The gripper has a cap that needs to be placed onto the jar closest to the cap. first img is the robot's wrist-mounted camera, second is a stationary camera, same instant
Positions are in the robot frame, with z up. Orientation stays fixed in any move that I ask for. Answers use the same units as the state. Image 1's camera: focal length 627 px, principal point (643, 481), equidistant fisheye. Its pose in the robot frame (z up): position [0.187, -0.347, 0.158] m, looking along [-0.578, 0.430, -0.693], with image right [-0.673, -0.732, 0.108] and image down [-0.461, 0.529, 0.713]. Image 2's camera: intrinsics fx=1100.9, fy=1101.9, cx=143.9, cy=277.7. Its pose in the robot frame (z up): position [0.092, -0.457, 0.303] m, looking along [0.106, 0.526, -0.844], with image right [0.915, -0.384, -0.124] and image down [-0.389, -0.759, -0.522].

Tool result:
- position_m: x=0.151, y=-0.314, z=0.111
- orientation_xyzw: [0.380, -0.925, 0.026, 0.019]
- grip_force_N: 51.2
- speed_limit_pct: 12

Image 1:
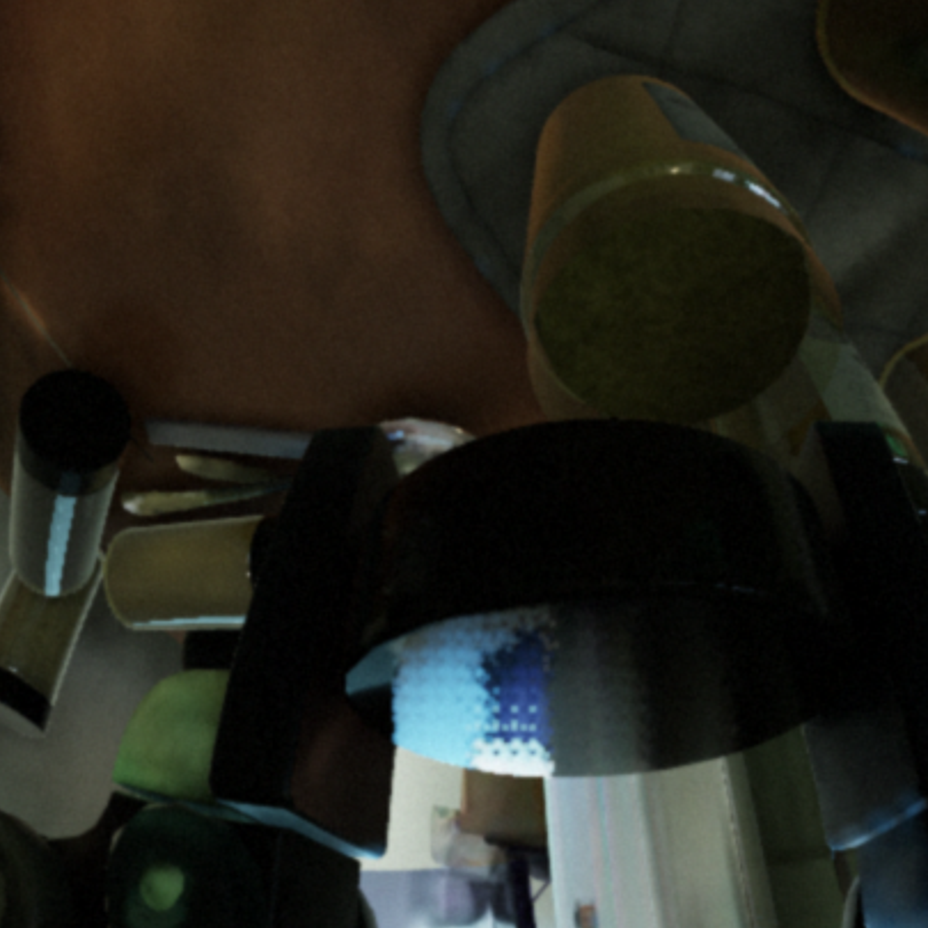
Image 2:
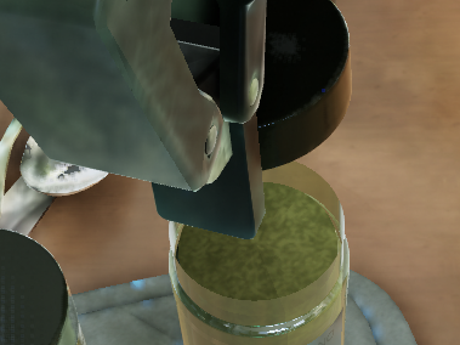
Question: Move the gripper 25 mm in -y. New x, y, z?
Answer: x=0.151, y=-0.339, z=0.111
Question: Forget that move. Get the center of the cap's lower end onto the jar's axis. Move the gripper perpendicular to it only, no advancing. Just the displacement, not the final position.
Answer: x=-0.006, y=-0.013, z=0.000
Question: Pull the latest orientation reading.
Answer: [0.380, -0.925, 0.026, 0.019]
